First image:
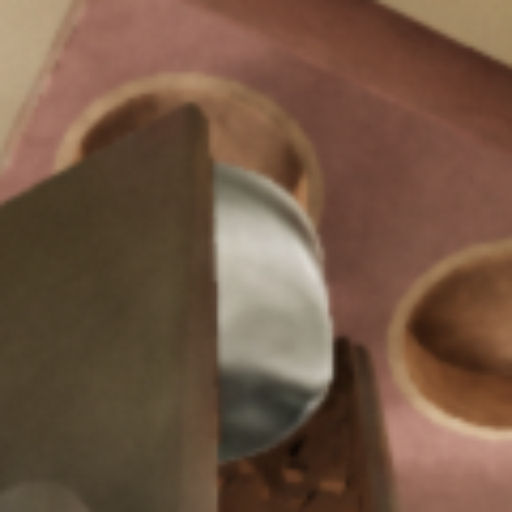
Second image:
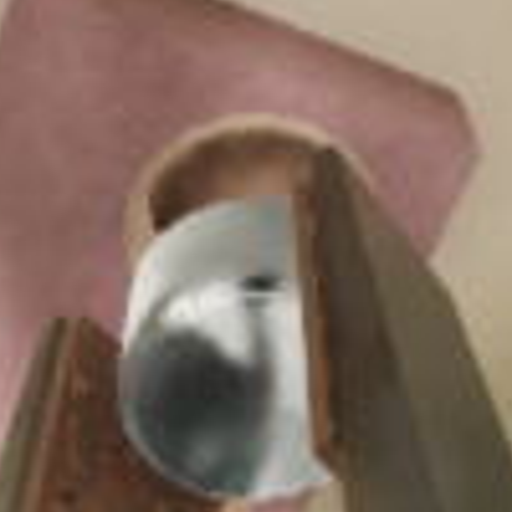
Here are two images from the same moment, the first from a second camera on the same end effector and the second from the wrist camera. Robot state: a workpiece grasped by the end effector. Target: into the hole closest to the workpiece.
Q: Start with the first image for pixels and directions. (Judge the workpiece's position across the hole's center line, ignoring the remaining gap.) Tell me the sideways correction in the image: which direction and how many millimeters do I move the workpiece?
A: Left, 2.2 mm
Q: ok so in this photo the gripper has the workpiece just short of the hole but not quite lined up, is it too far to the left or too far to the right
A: too far to the right
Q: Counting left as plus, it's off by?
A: -2.2 mm
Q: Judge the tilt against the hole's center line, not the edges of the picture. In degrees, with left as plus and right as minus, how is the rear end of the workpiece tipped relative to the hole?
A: -4°
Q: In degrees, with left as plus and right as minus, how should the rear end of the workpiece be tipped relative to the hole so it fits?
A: +4°
